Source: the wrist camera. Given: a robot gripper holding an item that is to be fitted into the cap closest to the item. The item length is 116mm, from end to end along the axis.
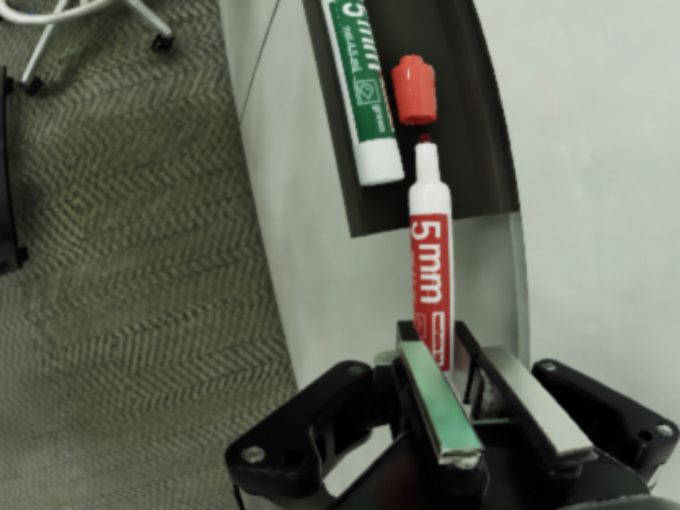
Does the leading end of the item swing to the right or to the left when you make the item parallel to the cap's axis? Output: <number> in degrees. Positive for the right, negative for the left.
0
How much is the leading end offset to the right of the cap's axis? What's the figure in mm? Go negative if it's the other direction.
2.2
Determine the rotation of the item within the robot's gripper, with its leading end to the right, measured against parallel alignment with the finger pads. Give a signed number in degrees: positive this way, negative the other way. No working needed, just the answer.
-3
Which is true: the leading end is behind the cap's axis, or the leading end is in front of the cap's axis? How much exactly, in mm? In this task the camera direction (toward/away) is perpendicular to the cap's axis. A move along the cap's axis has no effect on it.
Hard to tell from this view: probably between 8.0 mm in front and 4.0 mm behind. A closer look or another angle would help.
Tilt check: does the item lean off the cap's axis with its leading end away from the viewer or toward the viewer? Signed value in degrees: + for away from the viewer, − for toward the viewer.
2
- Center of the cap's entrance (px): [418, 120]
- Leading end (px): [424, 134]
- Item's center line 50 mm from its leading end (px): [432, 251]
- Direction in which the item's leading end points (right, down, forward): [-0.06, -0.97, -0.25]
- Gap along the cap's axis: 6.8 mm
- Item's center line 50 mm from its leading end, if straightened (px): [433, 250]
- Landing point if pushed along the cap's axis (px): [423, 118]
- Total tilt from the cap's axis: 2°
